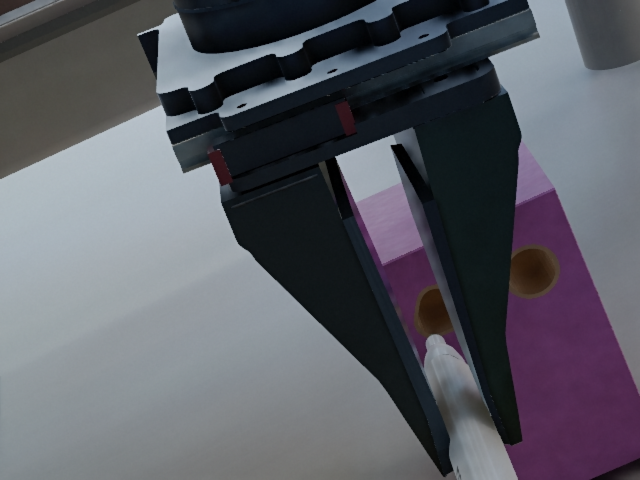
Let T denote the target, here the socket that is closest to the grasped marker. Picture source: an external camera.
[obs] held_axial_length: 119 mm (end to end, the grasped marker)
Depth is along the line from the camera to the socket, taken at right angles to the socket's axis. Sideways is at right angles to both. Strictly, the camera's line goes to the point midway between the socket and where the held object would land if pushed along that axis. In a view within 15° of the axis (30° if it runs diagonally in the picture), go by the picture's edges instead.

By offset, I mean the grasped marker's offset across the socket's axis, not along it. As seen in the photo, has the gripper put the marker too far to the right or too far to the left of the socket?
It has put it too far to the left.
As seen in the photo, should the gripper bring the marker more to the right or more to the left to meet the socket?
It should bring it more to the right.
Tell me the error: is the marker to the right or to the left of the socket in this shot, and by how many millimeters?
To the left, 4.1 millimeters
